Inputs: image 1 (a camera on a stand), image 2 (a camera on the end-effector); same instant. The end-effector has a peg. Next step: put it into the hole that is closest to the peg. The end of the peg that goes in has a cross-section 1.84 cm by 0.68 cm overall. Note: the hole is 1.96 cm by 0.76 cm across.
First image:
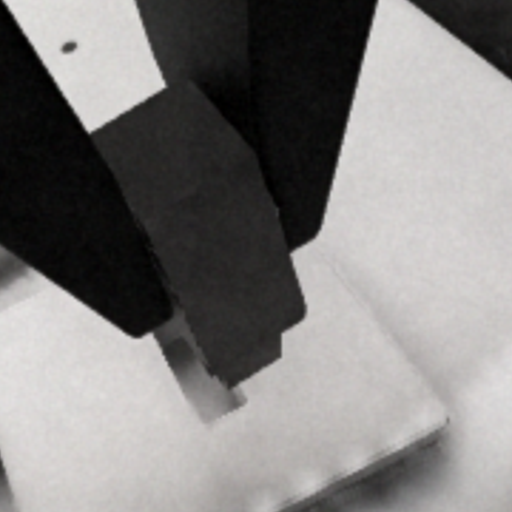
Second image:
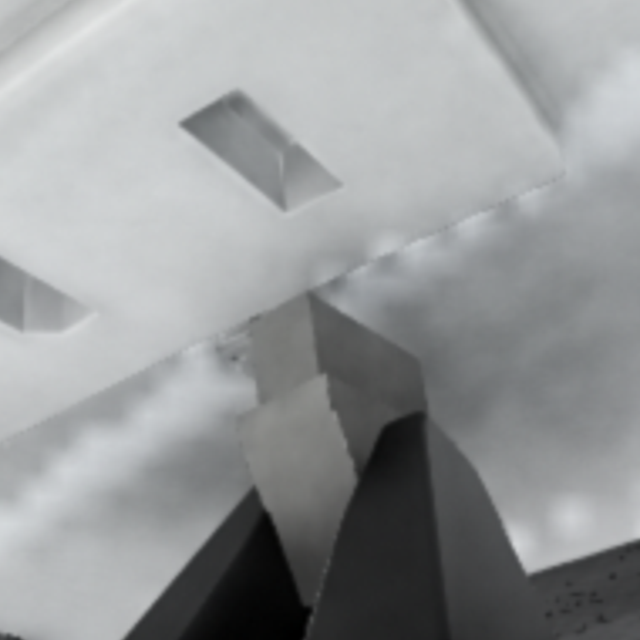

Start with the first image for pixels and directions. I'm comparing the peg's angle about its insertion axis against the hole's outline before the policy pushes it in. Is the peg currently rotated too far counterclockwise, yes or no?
Yes.
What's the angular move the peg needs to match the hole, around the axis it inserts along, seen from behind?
5 degrees clockwise
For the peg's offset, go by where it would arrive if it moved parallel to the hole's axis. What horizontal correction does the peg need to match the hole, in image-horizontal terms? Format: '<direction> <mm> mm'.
left 3.5 mm
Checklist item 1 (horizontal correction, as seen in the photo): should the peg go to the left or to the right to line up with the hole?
Left
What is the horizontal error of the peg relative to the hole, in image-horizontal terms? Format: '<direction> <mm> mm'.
right 3.5 mm
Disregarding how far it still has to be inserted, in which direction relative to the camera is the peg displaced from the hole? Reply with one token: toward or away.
toward
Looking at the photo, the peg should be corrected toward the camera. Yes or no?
No
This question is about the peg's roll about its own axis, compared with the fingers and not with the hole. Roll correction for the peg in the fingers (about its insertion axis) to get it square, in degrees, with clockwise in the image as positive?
2°
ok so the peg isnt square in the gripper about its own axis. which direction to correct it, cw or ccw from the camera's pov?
cw
